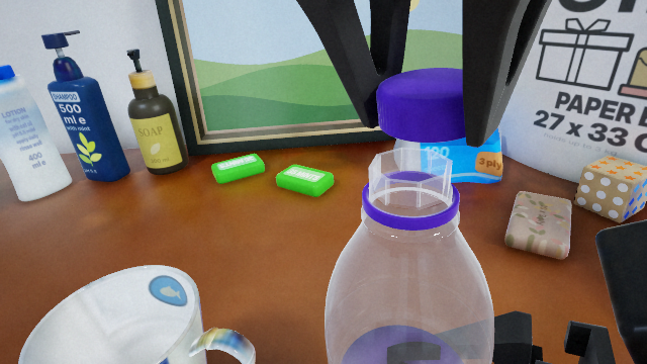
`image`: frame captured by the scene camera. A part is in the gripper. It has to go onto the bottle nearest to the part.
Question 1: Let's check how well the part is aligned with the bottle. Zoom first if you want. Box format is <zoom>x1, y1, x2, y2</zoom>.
<zoom>310, 30, 510, 230</zoom>
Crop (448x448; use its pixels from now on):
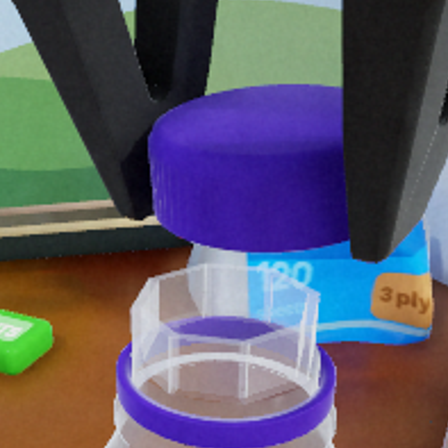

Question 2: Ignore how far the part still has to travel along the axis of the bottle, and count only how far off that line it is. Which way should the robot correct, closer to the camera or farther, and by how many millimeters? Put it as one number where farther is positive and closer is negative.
-7 mm

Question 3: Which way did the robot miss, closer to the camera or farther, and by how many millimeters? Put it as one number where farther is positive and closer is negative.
+7 mm

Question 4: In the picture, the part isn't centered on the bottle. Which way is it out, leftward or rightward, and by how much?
Rightward, 5 mm

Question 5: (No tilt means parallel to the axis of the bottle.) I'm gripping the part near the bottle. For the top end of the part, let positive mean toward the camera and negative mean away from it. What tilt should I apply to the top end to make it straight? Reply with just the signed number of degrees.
-4

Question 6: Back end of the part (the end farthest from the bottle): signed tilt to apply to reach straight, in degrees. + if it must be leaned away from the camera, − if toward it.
4°

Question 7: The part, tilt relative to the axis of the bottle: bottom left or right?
Right

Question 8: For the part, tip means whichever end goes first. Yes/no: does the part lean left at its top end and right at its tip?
yes
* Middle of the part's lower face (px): (269, 202)
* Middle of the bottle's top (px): (225, 299)
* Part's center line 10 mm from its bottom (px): (270, 127)
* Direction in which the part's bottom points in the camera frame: [0.13, 0.84, 0.52]
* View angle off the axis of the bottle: 64°
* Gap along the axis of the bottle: 11 mm
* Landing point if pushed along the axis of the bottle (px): (264, 280)
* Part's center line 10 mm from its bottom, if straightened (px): (273, 125)
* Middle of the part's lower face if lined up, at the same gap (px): (228, 220)
